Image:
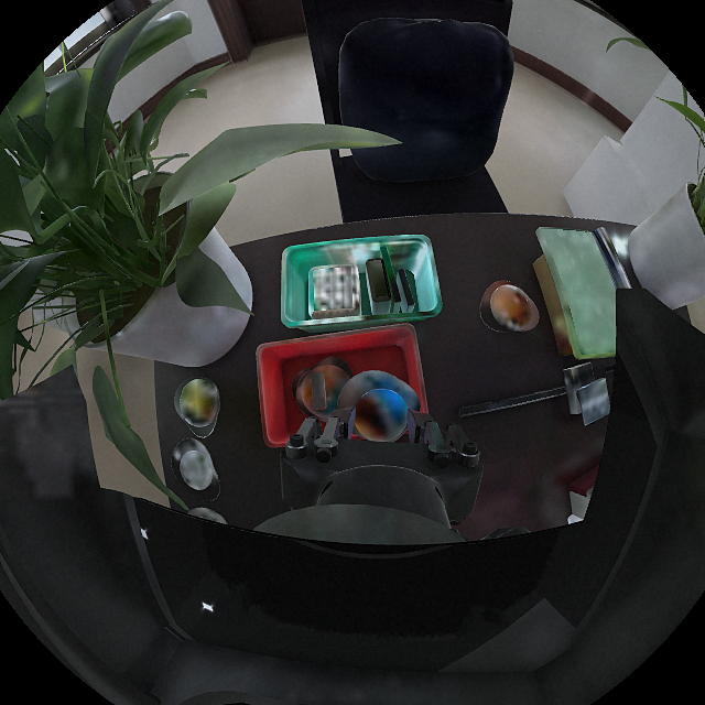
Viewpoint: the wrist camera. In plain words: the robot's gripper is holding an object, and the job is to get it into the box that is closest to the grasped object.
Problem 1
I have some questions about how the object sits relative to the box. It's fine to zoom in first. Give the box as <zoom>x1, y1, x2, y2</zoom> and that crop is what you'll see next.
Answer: <zoom>180, 170, 530, 520</zoom>
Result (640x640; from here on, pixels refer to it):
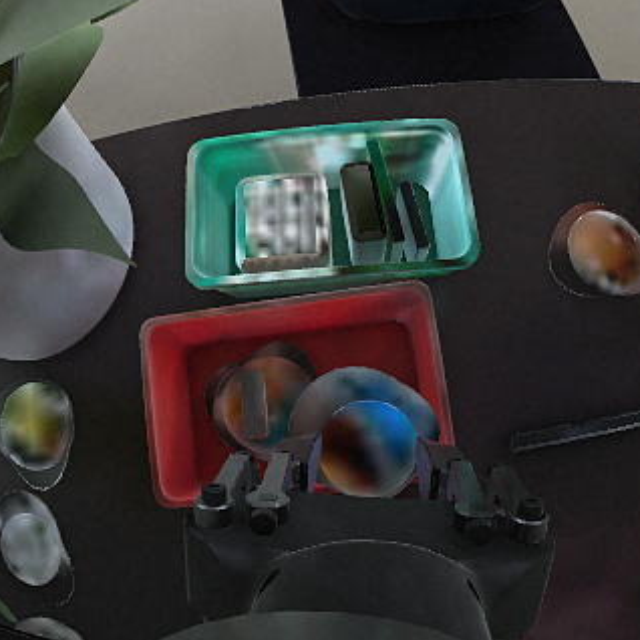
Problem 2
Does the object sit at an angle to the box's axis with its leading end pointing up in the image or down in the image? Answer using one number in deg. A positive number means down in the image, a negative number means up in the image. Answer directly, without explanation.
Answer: -7.6
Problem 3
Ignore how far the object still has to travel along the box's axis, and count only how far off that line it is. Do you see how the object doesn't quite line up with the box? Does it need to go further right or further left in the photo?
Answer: It needs to go further left.
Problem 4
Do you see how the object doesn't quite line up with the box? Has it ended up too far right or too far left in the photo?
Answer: It's ended up too far right.
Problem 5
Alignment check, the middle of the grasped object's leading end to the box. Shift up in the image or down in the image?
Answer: up
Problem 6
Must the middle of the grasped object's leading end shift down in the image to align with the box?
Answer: no
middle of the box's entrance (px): (290, 396)
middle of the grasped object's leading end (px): (364, 433)
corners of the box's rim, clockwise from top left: (145, 324), (423, 285), (451, 469), (160, 501)
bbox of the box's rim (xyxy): [145, 285, 451, 501]
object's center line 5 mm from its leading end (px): (363, 435)
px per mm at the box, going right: 2.1
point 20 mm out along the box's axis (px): (284, 393)
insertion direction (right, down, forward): [0.08, 0.18, 0.98]
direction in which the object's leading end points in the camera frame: [0.09, 0.05, 0.99]
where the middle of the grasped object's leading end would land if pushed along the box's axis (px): (363, 433)
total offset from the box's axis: 38.5 mm
